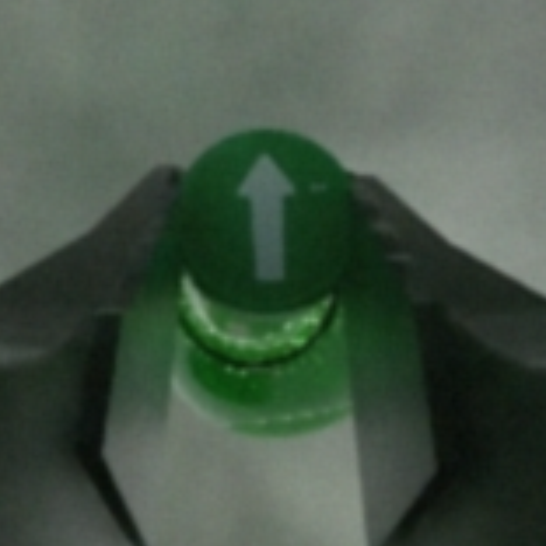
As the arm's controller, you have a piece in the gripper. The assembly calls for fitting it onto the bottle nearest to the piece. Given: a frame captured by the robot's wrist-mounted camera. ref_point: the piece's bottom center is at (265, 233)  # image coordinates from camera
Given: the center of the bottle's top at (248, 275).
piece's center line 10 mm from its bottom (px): (266, 221)
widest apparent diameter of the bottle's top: 147 px
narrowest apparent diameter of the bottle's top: 142 px
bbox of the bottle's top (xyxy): [176, 204, 322, 348]
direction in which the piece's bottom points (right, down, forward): [-0.03, 0.38, 0.92]
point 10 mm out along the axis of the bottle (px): (242, 266)

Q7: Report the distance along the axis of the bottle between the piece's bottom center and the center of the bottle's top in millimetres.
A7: Hard to tell when looking along the axis: roughly 0 to 11 mm. A look from the side would help.
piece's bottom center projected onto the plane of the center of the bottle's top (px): (266, 235)
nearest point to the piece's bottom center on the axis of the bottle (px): (247, 273)
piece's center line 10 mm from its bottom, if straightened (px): (260, 220)

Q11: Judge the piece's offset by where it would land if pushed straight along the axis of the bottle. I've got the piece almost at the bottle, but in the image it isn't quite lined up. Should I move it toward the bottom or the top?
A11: bottom
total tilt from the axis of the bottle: 6 deg
